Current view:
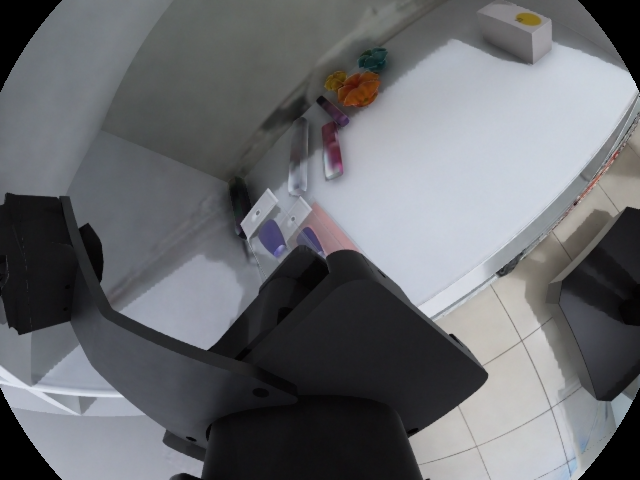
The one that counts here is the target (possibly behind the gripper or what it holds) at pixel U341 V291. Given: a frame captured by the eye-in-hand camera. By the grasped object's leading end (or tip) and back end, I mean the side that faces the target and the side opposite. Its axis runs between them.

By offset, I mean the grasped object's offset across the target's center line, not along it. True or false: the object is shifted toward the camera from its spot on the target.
False
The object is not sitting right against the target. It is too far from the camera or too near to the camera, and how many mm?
Too far from the camera, by 9.0 mm.
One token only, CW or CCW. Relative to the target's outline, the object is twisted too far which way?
CCW
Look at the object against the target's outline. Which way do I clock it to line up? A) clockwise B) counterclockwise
A
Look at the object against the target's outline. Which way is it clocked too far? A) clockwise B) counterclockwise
B
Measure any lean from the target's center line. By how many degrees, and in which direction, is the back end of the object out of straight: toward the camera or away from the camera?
2°, toward the camera
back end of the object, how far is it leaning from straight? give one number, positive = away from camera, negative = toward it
-2°
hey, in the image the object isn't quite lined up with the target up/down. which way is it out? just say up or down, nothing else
up
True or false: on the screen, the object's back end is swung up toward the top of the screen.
True
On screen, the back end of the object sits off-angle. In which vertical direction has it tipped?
Up
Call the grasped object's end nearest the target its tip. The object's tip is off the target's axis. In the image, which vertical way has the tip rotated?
Down
